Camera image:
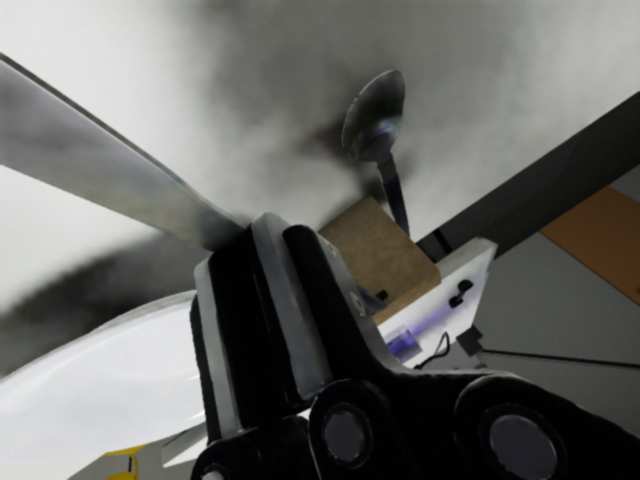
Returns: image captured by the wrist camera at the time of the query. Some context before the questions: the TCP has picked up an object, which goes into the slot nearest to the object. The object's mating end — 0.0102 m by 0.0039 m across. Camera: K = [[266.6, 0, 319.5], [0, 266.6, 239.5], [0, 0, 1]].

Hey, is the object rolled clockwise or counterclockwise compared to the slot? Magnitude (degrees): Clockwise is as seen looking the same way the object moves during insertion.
15° clockwise

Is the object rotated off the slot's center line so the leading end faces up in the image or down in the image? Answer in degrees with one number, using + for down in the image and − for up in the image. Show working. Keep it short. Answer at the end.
Leading end at (379, 308)
50 mm back along its center line: (345, 292)
If it were straight, that would be at (353, 283)
The difference has a component of 8.2 px down in the image
At about 2.22 px/mm, that's 8.2 / 2.22 = 3.7 mm
Its rear end leans asin(3.7 / 50) = 4° that way, so its leading end points up in the image
Answer: -4

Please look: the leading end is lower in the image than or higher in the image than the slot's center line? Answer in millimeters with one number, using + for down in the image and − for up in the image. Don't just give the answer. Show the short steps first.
Leading end at (379, 308), slot at (378, 298)
Gap along the axis ≈ 0.4 mm
Pushed straight in, it lands at (380, 308)
Its miss has a component of 10.3 px down in the image
Scale that way ≈ 1.69 px/mm
Offset = 10.3 / 1.69 = 6.1 mm
Answer: 6.1

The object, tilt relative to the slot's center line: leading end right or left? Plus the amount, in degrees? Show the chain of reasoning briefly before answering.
Leading end at (379, 308)
50 mm back along its center line: (345, 292)
If it were straight, that would be at (353, 283)
The difference has a component of 8.3 px left
At about 2.2 px/mm, that's 8.3 / 2.2 = 3.8 mm
Its rear end leans asin(3.8 / 50) = 4° that way, so its leading end points right
Answer: 4° right
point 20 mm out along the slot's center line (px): (369, 288)
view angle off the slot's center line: 19°
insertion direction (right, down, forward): [0.41, 0.43, 0.81]
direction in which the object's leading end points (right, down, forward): [0.48, 0.34, 0.81]
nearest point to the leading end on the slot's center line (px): (378, 298)
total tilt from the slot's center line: 6°
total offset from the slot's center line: 6.1 mm
